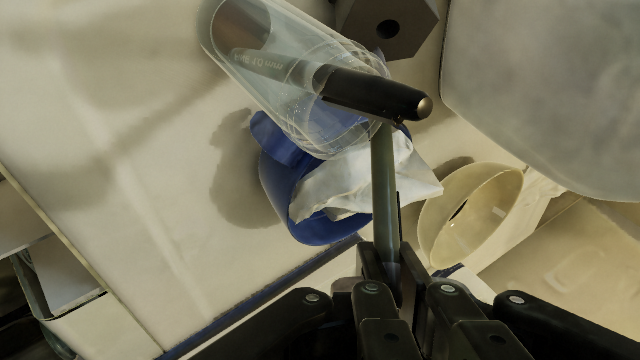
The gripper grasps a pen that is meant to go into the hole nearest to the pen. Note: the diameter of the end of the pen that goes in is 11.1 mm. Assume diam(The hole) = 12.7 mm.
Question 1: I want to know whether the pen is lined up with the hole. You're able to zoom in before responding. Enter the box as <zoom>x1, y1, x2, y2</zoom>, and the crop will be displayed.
<zoom>330, 0, 430, 100</zoom>
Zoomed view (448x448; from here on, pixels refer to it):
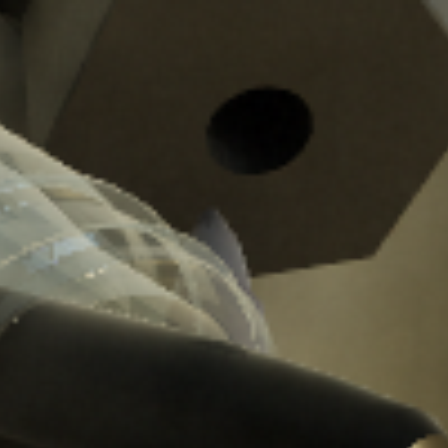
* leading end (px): (209, 216)
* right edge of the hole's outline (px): (313, 119)
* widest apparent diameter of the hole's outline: 110 px
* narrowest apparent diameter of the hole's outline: 84 px
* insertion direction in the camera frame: [-0.03, -0.87, 0.50]
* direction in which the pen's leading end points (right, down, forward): [0.03, -0.88, 0.48]
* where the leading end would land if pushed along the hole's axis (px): (197, 130)
